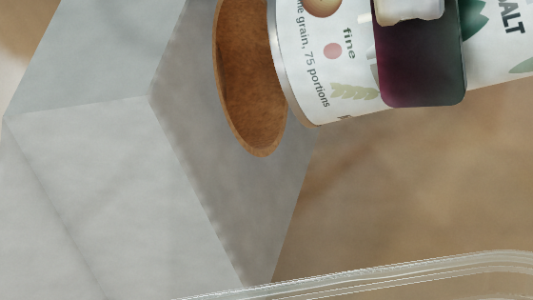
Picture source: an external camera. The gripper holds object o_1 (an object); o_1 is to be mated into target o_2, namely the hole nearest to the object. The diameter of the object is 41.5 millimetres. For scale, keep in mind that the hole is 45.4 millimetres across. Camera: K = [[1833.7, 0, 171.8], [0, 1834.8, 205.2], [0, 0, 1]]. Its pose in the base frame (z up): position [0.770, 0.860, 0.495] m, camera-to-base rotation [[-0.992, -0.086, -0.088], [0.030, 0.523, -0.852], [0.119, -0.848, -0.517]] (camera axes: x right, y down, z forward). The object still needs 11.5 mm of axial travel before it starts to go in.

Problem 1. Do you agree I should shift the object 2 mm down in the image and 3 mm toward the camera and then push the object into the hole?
Not yet. Swing the object's back end 5 deg down in the image and 7 deg toward the camera, pivoting on its leading end. Then make that move, and guide it straight in.
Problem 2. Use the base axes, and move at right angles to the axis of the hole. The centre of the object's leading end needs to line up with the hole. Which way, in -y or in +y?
+y
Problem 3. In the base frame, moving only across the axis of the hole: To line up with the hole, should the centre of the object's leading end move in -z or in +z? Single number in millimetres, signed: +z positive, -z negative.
-1
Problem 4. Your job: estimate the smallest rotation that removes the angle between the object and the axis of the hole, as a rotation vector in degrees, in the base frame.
[-4, -1, -7]
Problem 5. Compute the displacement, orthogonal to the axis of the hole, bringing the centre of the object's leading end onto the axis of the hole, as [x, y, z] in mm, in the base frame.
[1.2, 3.5, -0.5]
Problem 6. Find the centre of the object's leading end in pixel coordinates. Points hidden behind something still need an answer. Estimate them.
(293, 55)
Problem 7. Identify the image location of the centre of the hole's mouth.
(251, 68)
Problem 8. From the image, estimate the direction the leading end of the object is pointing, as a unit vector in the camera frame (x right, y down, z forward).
[-0.91, 0.20, 0.35]
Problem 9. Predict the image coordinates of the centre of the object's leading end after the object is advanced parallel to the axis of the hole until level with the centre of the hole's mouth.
(255, 60)
